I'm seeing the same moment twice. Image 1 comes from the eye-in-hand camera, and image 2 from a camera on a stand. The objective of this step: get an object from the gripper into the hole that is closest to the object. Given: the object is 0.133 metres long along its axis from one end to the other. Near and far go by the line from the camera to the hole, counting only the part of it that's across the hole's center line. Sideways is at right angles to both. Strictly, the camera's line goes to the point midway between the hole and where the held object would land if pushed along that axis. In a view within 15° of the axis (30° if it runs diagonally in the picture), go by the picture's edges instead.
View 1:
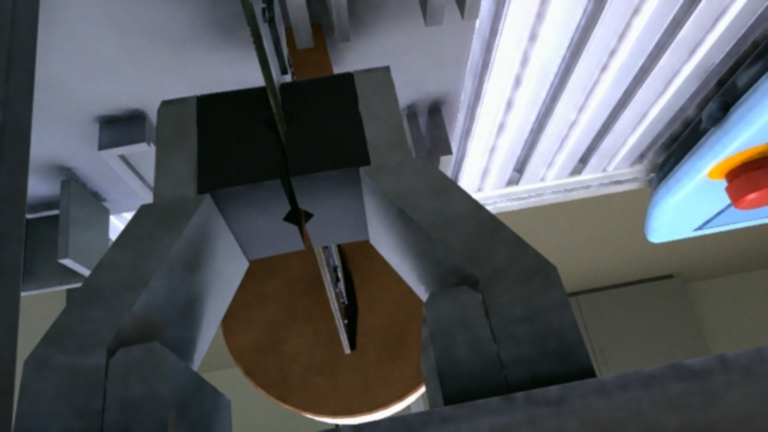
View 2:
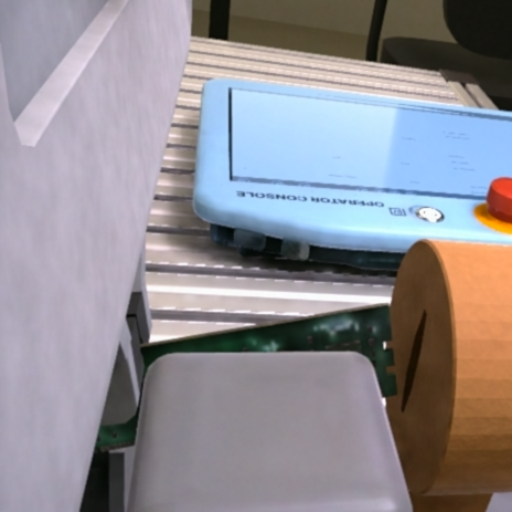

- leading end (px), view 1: [340, 297]
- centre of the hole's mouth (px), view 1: [341, 287]
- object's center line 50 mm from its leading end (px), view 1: [302, 159]
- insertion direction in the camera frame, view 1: [0.02, 0.38, 0.92]
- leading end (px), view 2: [393, 350]
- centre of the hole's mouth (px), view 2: [413, 363]
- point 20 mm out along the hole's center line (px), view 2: [335, 361]
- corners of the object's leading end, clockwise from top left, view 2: [388, 301], [388, 304], [397, 394], [396, 391]
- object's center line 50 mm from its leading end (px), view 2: [187, 388]
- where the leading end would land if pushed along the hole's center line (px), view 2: [416, 350]
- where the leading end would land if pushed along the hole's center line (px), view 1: [342, 303]
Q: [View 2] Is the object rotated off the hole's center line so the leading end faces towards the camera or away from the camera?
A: towards
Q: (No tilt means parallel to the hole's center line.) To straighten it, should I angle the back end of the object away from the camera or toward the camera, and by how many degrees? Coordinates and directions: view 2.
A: Toward the camera, 8.9 degrees
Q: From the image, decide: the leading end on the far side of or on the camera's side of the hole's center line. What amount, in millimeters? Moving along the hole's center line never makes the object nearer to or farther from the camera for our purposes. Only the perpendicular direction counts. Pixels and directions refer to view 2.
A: camera's side, 3 mm
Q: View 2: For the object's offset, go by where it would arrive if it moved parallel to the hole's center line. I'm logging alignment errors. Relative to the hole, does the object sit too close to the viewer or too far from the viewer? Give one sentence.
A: It sits too close to the viewer.
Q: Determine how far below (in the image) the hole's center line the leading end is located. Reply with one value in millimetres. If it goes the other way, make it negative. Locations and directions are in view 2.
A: -3
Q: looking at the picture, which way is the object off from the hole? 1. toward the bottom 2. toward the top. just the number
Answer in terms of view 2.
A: 2
